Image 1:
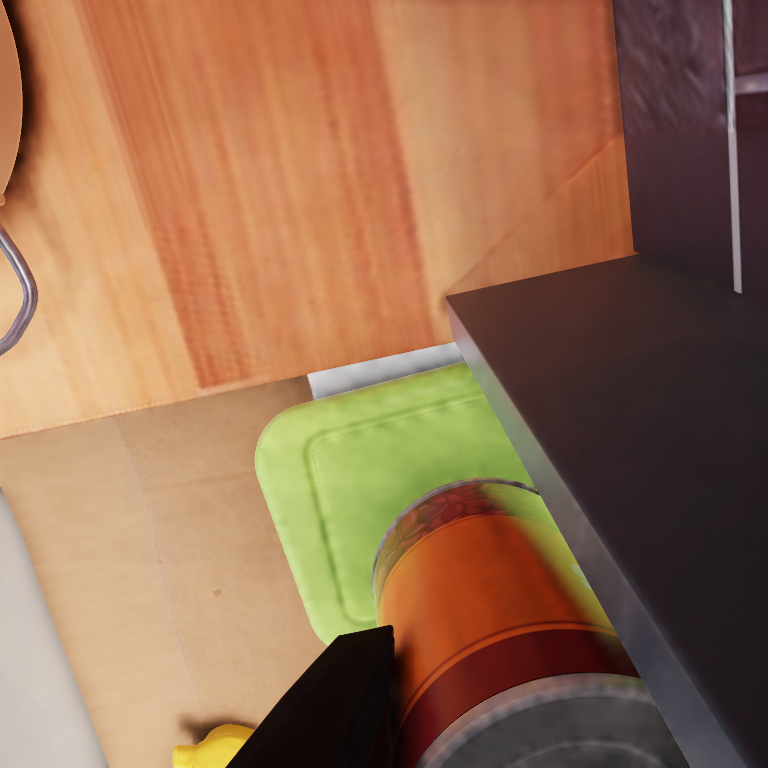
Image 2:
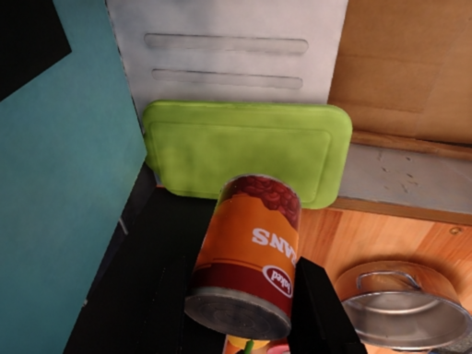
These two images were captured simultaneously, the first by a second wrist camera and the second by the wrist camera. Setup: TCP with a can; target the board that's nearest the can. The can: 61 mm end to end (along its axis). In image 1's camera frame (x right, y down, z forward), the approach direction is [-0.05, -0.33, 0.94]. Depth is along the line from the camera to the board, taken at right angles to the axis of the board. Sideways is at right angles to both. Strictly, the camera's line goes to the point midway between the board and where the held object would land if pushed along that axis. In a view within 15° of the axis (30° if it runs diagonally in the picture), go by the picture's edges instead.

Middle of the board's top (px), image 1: (536, 494)
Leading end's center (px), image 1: (478, 575)
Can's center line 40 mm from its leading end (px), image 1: (529, 714)
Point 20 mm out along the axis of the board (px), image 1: (560, 538)
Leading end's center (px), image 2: (259, 202)
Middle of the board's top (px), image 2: (234, 163)
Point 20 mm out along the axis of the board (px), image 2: (227, 185)
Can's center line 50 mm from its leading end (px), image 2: (240, 292)
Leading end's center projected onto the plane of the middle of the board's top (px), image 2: (266, 168)
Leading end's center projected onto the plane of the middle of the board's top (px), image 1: (457, 506)

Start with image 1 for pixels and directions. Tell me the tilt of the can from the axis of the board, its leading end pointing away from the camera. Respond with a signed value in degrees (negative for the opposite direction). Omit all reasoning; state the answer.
3

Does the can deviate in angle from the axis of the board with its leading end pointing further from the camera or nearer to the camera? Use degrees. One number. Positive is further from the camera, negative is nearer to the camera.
3

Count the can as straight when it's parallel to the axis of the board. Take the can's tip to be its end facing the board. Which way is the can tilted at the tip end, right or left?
Left

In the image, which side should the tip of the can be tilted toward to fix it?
Right

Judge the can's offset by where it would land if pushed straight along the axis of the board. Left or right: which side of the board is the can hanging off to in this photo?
left

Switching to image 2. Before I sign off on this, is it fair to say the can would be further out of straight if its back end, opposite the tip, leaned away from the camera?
Yes

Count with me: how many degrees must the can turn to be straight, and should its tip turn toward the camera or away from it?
4 degrees, away from the camera.
